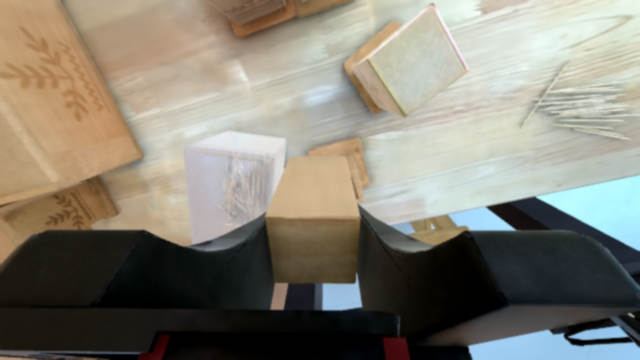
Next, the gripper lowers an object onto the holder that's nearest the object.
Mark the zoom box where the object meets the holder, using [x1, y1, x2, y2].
[250, 100, 410, 260]
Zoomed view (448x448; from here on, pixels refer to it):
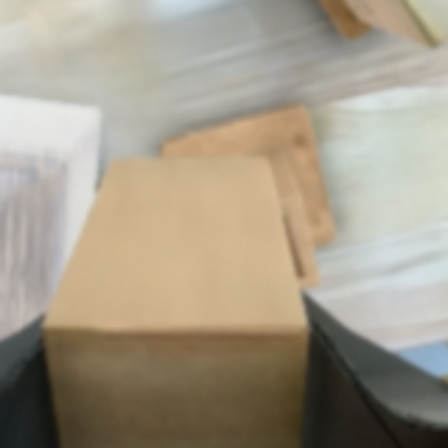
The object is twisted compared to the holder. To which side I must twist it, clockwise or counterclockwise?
Counterclockwise
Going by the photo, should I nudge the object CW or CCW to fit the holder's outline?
Nudge it 15° CCW.
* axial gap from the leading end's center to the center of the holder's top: 8 mm
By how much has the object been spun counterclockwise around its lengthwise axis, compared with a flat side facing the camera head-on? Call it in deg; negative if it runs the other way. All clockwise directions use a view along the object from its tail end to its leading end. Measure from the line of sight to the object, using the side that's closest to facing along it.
4
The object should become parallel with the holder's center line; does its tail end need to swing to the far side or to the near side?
near side
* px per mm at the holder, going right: 3.4
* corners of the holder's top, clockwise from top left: [194, 220], [301, 193], [323, 286], [221, 310]
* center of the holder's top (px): [259, 254]
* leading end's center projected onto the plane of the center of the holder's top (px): [191, 218]
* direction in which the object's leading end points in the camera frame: [0.02, -0.43, 0.90]
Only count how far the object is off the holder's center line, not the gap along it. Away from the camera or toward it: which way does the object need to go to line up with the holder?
away
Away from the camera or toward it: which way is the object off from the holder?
toward
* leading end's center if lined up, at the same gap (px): [261, 265]
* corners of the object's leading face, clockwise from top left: [109, 157], [268, 156], [264, 293], [120, 294]
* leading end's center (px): [190, 229]
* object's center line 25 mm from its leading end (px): [188, 273]
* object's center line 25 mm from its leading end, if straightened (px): [188, 268]
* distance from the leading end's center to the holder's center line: 23 mm
